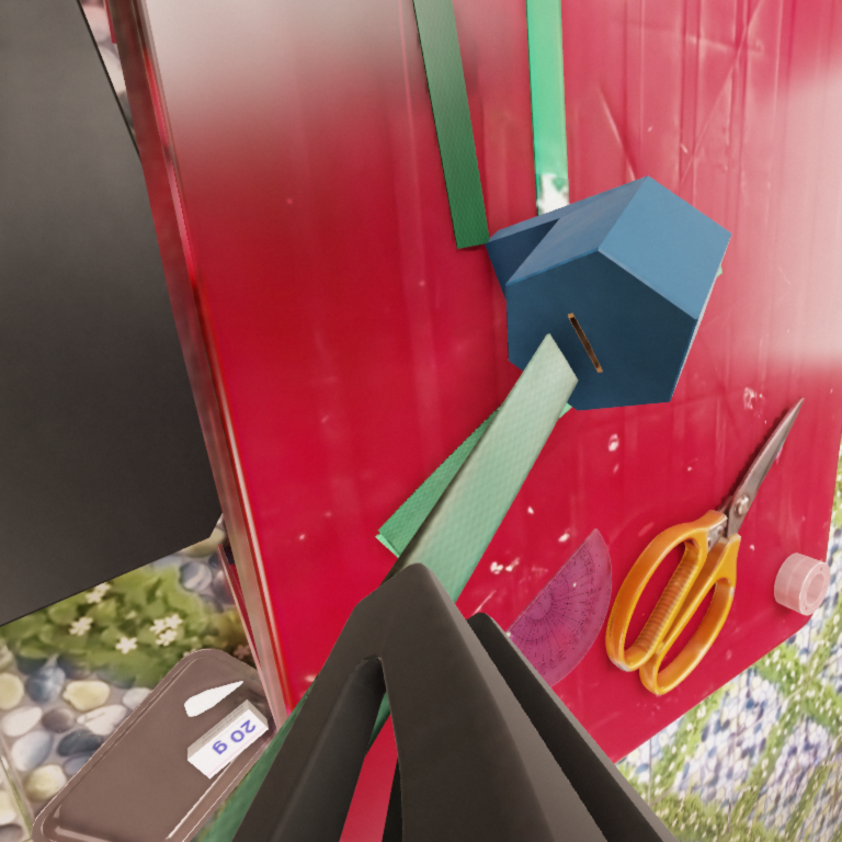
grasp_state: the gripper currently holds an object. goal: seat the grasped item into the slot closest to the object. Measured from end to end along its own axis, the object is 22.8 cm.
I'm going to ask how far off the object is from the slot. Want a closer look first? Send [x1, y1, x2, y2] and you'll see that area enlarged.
[410, 180, 710, 480]
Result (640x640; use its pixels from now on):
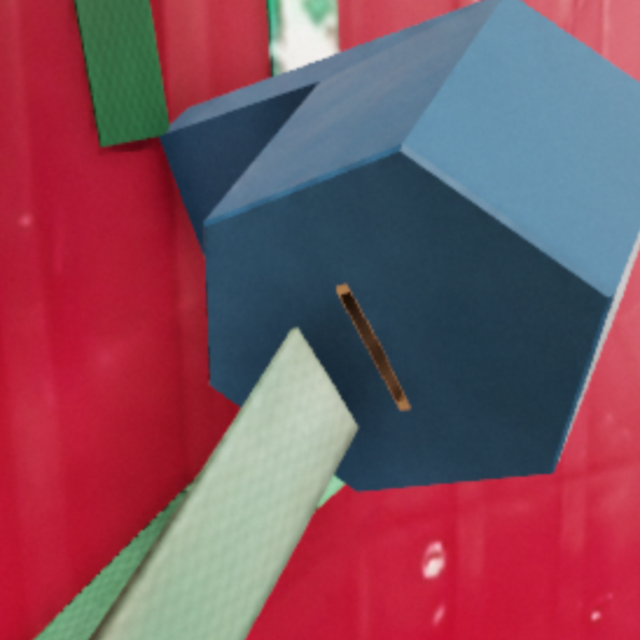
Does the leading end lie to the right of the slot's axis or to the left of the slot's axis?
left
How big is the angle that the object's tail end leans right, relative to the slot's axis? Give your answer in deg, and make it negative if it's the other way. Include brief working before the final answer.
Leading end at (328, 377)
30 mm back along its center line: (216, 552)
If it were straight, that would be at (220, 554)
The difference has a component of 3.8 px left
At about 9.83 px/mm, that's 3.8 / 9.83 = 0.4 mm
Its tail end leans asin(0.4 / 30) = 1° that way, so its leading end points right
=> -1
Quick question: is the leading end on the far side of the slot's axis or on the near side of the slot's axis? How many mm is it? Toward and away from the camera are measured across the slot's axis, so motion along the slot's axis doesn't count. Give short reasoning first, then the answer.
Leading end at (328, 377), slot at (375, 349)
Gap along the axis ≈ 10.6 mm
Pushed straight in, it lands at (360, 325)
Its miss has a component of 15.1 px to the near side
Scale that way ≈ 6.37 px/mm
Offset = 15.1 / 6.37 = 2.4 mm
=> 2.4 mm to the near side
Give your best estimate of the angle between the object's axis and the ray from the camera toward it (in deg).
44
